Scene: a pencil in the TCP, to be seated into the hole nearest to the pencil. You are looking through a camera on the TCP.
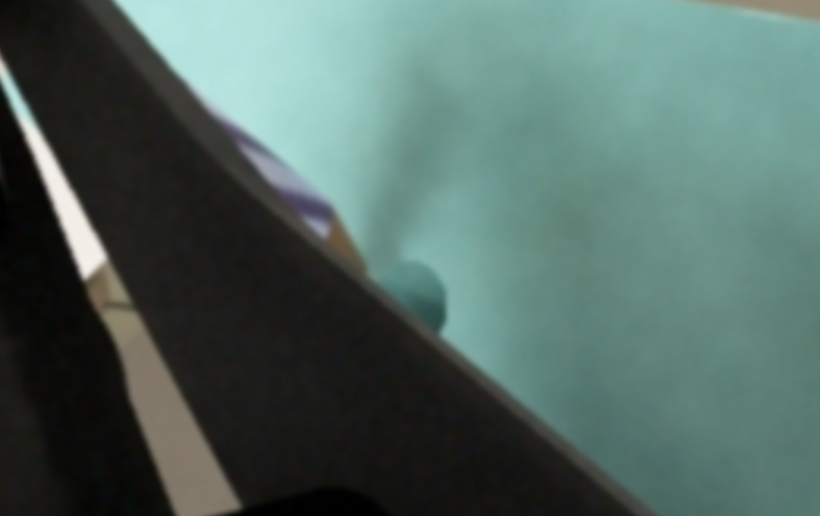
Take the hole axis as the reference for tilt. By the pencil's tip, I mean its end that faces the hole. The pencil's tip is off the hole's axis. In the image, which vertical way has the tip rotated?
Down
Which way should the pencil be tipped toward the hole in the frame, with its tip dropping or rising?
rising
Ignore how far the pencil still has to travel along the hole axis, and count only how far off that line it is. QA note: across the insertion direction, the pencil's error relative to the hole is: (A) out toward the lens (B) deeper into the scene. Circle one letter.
B
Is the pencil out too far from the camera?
Yes
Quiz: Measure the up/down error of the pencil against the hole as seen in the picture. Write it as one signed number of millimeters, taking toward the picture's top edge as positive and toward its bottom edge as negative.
+1.3 mm
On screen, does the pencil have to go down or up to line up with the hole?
Down
